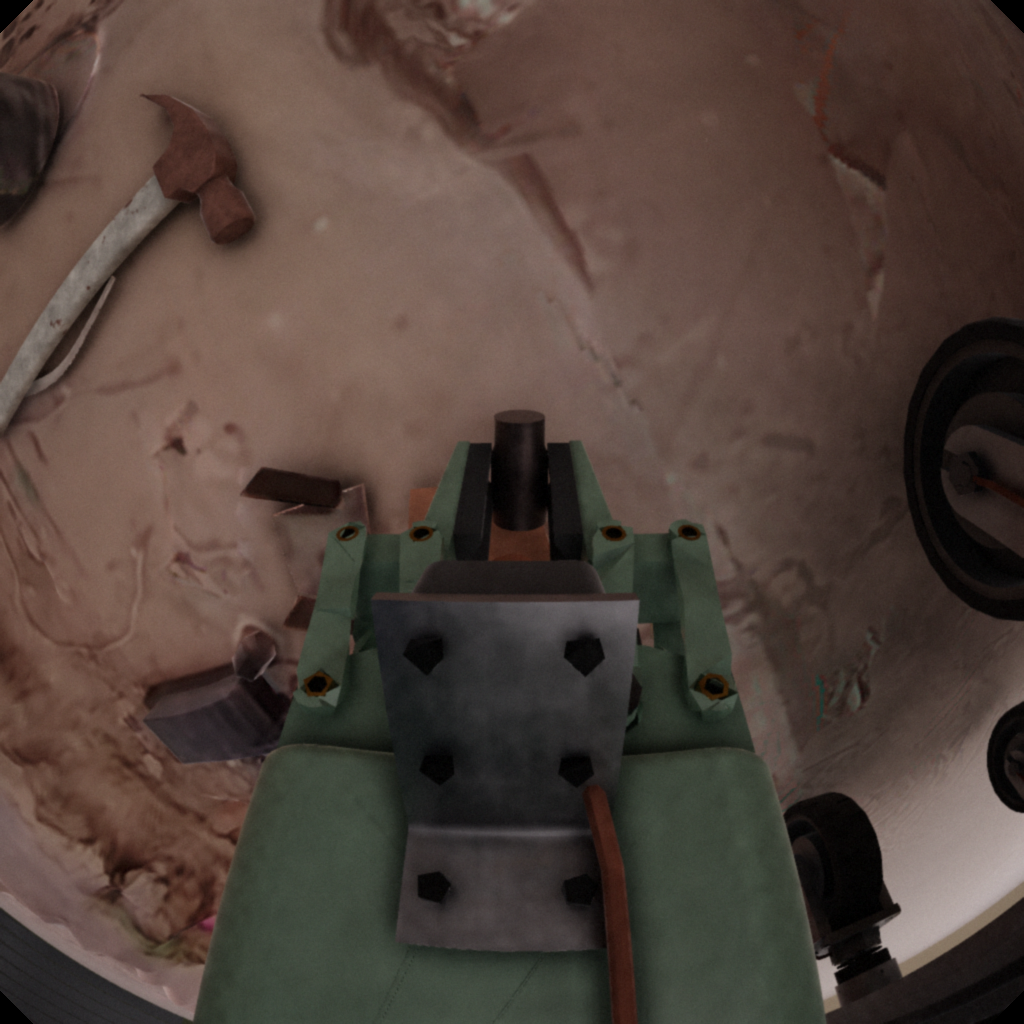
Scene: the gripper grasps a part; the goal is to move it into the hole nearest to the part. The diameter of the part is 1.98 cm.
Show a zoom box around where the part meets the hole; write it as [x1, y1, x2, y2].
[350, 300, 670, 620]
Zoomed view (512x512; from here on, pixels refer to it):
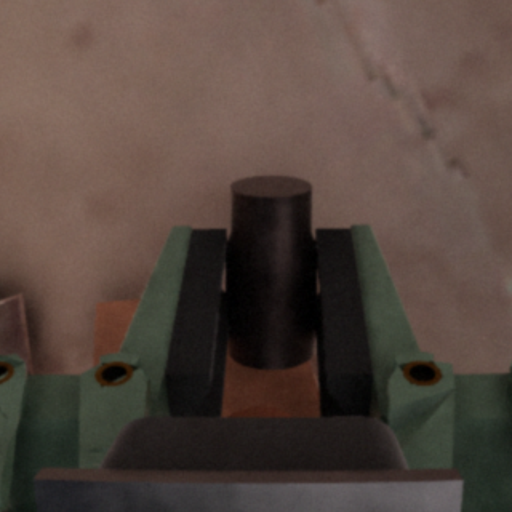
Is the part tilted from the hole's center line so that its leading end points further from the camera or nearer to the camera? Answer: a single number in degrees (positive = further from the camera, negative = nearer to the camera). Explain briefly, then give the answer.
If it were straight, the part would be seen about 52° from end-on
It's seen about 62° from end-on
Its tail end leans 62 - 52 = 10° further from the camera, so its leading end points nearer to the camera
Final answer: -10
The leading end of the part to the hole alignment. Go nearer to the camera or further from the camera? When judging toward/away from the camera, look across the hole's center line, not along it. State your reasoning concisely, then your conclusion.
Leading end at (271, 348), hole at (260, 435)
Gap along the axis ≈ 25.9 mm
Pushed straight in, it lands at (269, 430)
Its miss has a component of 5.2 px further from the camera
Scale that way ≈ 2.83 px/mm
Offset = 5.2 / 2.83 = 1.8 mm
Final answer: Nearer
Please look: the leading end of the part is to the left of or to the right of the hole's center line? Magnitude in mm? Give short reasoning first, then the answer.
Leading end at (271, 348), hole at (260, 435)
Gap along the axis ≈ 25.9 mm
Pushed straight in, it lands at (269, 430)
Its miss has a component of 8.5 px to the right
Scale that way ≈ 4.05 px/mm
Offset = 8.5 / 4.05 = 2.1 mm
Final answer: Right, 2.1 mm
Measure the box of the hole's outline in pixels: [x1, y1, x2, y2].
[217, 406, 304, 467]
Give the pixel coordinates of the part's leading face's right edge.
(315, 348)
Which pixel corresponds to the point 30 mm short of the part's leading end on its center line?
(271, 222)
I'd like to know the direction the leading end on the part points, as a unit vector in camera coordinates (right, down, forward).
[0.01, 0.89, 0.45]
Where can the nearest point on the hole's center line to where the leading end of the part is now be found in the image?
(261, 353)
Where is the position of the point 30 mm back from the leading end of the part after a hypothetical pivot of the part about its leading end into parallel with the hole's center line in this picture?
(273, 233)
